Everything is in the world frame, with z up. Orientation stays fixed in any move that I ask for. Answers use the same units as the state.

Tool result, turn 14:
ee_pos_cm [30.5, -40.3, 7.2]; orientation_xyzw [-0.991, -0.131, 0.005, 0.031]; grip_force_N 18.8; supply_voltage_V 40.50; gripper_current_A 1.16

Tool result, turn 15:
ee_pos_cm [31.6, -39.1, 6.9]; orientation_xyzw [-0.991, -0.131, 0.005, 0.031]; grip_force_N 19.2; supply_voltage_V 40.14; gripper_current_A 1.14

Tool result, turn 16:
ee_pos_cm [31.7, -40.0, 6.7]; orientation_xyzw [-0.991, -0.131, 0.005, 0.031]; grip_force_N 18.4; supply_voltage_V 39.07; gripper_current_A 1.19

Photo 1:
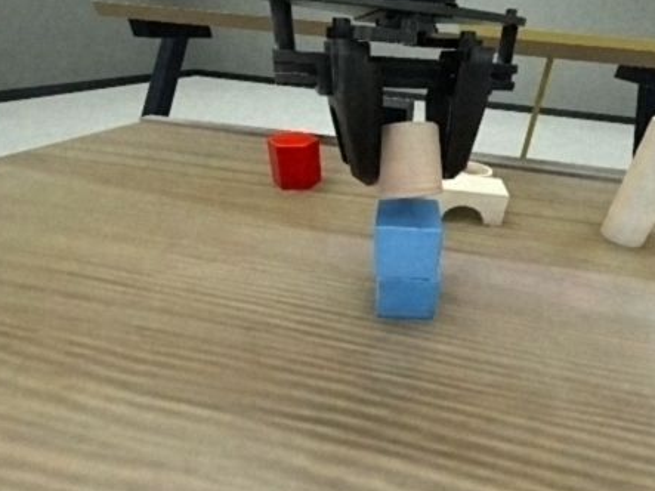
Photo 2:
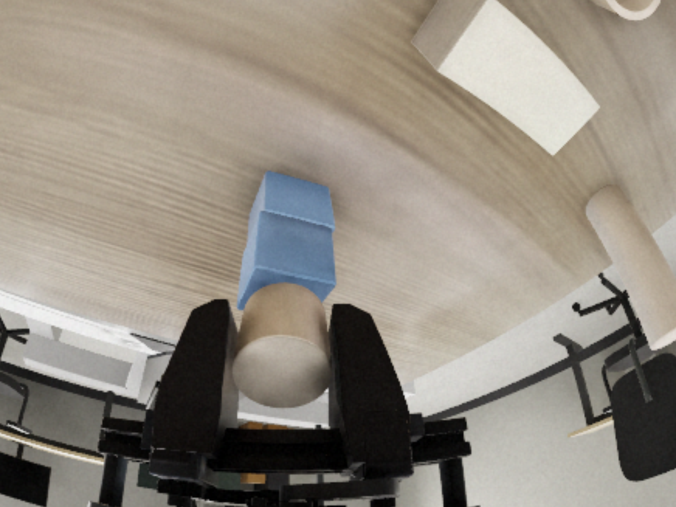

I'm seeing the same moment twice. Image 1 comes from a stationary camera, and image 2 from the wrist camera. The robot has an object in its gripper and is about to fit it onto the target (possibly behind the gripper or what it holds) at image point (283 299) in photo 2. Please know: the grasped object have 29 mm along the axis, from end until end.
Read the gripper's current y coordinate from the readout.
-40.0
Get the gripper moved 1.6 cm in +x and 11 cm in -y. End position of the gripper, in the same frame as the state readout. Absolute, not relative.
[33.3, -51.0, 6.7]
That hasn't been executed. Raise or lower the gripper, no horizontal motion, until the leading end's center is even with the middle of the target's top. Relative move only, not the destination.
[0.0, 0.0, -0.8]
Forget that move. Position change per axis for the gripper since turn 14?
[1.2, 0.3, -0.5]
